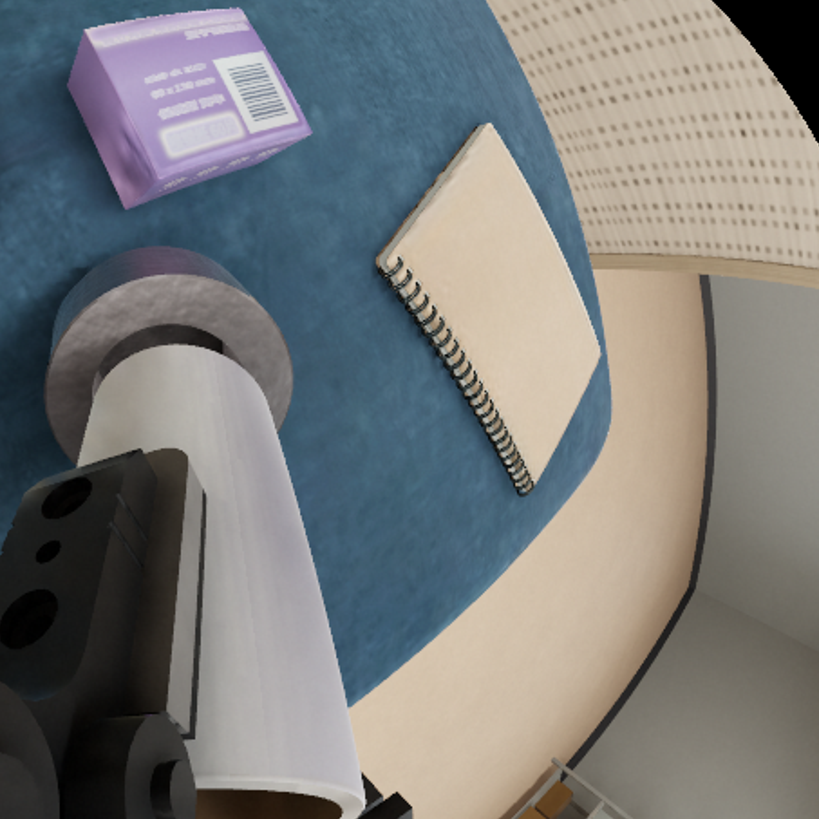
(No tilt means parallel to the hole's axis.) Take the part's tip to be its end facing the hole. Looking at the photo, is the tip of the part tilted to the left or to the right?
To the right.

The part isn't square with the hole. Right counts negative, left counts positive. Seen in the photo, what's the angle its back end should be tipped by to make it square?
-7.4°

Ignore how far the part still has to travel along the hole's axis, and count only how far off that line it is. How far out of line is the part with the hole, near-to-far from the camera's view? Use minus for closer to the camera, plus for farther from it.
-7 mm

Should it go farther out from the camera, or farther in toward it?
Farther out from the camera, 7 mm.

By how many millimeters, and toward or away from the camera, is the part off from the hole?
7 mm toward the camera.
